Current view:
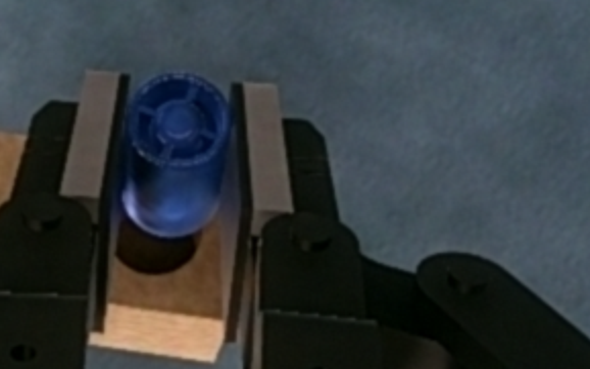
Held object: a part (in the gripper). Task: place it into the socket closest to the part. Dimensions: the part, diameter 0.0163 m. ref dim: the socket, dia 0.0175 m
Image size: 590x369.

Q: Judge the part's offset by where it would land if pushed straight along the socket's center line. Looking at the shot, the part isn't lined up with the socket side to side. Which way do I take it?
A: Left
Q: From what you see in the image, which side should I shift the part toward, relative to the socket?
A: The left
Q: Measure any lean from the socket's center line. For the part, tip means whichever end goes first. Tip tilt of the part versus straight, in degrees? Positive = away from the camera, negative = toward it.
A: -2°
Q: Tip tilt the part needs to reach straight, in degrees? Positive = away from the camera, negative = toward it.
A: +2°
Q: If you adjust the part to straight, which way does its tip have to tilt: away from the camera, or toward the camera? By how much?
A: Away from the camera, 2 degrees
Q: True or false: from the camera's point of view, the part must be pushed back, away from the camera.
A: False
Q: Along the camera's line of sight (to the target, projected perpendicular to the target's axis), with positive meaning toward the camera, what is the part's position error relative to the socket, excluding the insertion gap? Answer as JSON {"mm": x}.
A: {"mm": -2}
